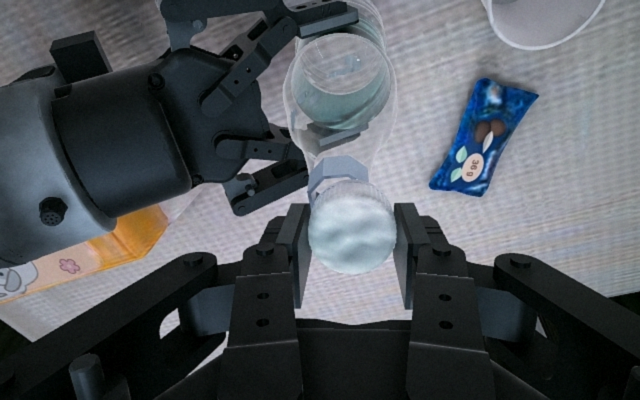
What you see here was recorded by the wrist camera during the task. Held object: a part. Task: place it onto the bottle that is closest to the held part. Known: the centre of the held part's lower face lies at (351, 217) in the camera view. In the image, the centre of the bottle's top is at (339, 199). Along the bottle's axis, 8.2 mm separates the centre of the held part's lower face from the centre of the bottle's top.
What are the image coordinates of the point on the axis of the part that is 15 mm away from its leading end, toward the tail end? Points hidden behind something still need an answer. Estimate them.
(352, 234)
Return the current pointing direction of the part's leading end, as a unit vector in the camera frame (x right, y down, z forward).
[0.07, -0.36, 0.93]
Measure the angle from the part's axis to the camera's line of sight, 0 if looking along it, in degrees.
23°
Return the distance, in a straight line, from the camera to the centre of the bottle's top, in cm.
17.1 cm
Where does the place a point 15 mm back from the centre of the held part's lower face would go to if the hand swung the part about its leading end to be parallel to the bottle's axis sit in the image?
(352, 245)
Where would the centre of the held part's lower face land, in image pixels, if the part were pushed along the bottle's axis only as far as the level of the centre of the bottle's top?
(351, 204)
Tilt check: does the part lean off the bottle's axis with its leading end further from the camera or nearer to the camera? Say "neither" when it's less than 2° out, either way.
further
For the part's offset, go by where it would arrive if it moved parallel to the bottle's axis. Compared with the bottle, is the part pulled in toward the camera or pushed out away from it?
Pushed out
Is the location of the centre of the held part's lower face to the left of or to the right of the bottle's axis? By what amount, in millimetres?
right, 4.9 mm
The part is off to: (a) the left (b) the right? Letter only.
b
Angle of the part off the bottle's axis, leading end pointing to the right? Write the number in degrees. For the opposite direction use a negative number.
1
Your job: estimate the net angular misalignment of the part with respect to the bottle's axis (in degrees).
17°
